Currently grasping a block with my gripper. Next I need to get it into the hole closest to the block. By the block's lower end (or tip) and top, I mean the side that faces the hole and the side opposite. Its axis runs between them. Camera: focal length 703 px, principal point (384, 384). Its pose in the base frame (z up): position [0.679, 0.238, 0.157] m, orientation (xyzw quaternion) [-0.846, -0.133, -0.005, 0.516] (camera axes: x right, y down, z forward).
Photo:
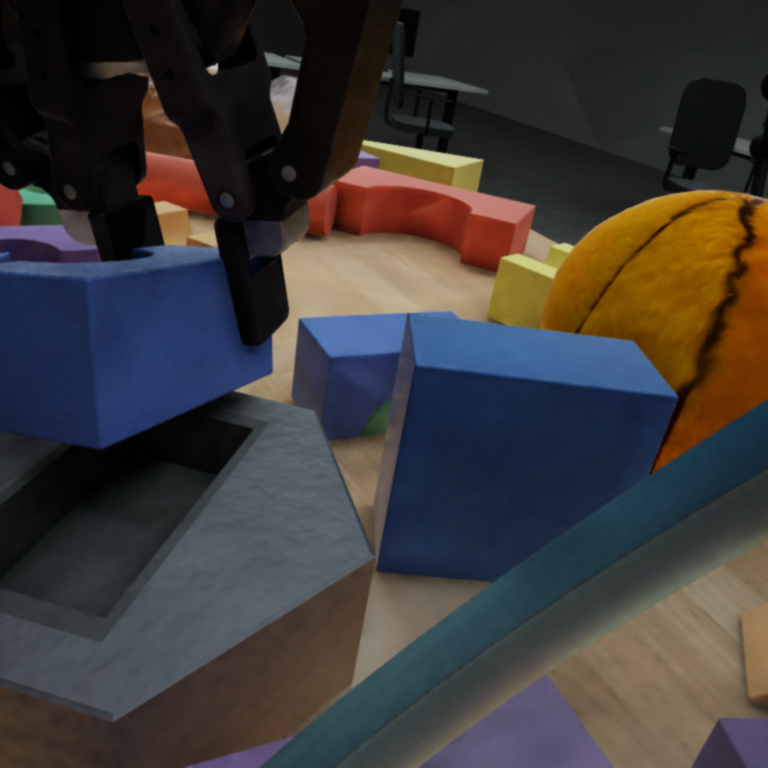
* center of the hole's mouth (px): (119, 485)
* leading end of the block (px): (145, 396)
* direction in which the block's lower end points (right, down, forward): [-0.02, 0.96, 0.27]
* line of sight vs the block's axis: 74°
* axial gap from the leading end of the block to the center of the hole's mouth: 10.0 mm
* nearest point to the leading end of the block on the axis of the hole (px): (118, 451)
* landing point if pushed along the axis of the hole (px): (145, 428)
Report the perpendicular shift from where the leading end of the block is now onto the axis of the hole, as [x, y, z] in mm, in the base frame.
[7.4, -25.4, 0.0]
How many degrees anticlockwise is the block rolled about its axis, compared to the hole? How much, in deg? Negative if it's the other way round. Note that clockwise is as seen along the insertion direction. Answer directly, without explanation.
-9
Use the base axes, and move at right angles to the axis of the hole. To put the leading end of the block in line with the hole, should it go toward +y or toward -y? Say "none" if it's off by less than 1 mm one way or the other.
-y
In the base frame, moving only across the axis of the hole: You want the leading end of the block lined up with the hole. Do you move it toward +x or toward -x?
+x
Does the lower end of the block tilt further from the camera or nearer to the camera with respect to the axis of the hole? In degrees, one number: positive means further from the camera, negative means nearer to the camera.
-14
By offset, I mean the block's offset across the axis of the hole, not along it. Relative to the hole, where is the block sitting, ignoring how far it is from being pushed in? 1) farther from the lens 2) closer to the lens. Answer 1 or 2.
1
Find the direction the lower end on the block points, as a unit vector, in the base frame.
[0.16, -0.19, -0.97]
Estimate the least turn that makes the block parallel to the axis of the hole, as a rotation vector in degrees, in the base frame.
[11, 10, 0]
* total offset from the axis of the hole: 26.4 mm
